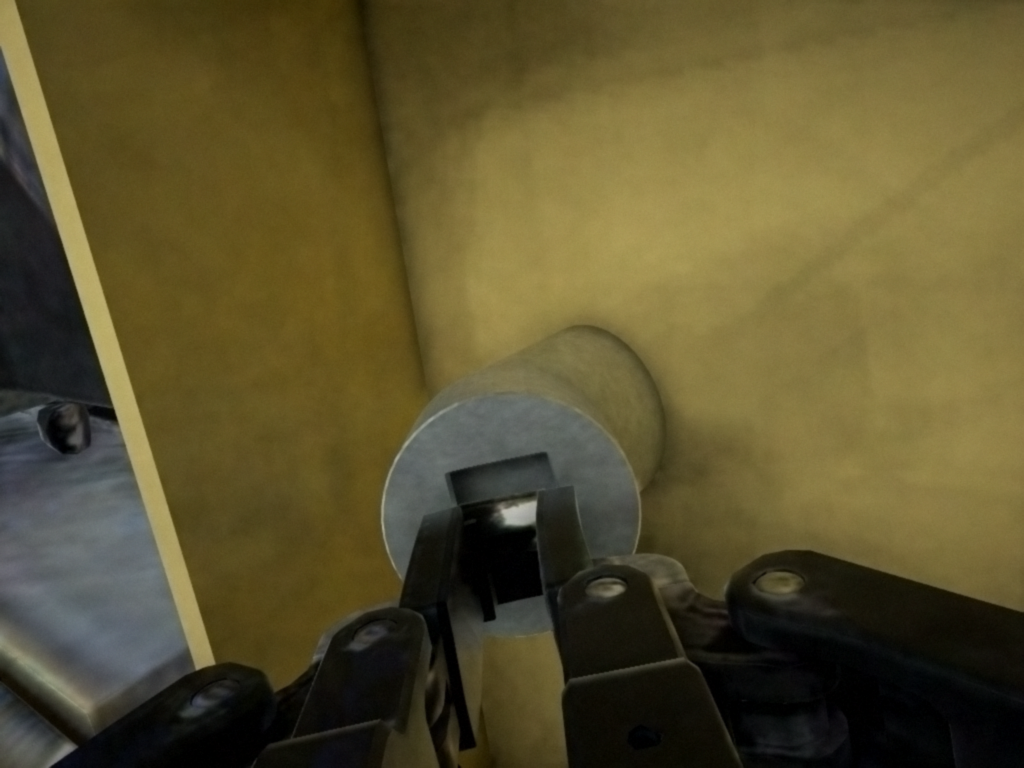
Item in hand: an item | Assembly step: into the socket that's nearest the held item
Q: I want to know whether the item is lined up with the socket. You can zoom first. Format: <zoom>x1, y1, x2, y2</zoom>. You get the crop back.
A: <zoom>410, 380, 680, 650</zoom>
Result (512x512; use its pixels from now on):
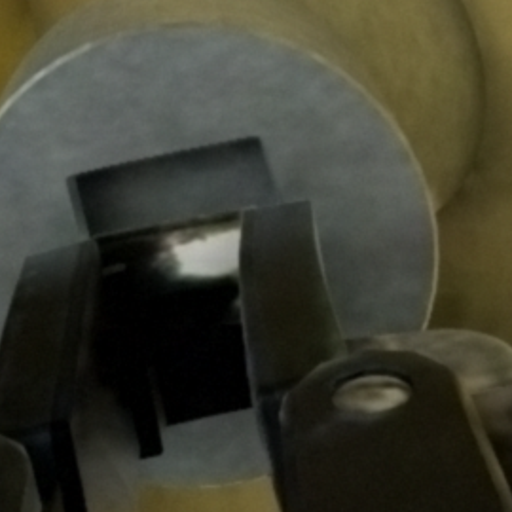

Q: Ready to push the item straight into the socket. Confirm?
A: Yes. It's lined up and straight, so push it straight in.

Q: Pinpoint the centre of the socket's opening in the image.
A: (192, 265)

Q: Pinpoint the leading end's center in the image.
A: (198, 315)

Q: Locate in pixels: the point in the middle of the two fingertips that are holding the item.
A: (188, 320)

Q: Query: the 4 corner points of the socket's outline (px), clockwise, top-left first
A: (64, 175), (268, 132), (315, 351), (118, 392)

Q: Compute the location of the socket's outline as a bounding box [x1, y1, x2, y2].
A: [64, 132, 315, 392]

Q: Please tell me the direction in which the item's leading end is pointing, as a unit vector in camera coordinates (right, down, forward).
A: [0.02, -0.18, 0.98]

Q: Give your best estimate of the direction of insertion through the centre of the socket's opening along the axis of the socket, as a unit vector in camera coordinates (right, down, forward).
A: [0.00, -0.19, 0.98]

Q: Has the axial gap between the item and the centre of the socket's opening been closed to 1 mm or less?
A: No

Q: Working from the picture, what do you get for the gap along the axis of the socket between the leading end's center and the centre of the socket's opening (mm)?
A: 14.1 mm

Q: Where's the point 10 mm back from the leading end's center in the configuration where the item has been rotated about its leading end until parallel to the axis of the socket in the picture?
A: (199, 360)

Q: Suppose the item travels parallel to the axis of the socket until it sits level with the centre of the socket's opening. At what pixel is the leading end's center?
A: (197, 262)

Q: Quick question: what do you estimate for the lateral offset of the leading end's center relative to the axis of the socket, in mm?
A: 0.7 mm
